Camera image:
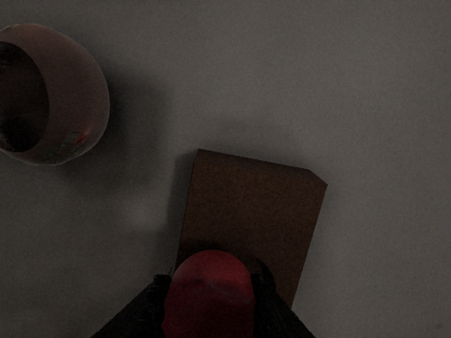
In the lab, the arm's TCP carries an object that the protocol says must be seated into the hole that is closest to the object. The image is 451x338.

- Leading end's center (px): [210, 297]
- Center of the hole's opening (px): [235, 296]
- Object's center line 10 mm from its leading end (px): [209, 319]
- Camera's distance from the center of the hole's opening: 11.6 cm
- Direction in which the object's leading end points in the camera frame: [0.00, -0.23, 0.97]
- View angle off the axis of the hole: 38 degrees
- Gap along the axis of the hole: 10 mm
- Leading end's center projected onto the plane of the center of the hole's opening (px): [211, 278]
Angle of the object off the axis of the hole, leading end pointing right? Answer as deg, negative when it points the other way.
+1
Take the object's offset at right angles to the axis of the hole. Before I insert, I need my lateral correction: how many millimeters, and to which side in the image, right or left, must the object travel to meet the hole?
9 mm, right
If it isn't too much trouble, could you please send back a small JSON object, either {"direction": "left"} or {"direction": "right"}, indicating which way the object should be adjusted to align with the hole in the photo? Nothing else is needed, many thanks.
{"direction": "right"}
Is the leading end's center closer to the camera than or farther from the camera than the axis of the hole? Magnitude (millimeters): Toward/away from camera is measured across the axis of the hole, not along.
7 mm closer
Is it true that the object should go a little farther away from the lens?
Yes
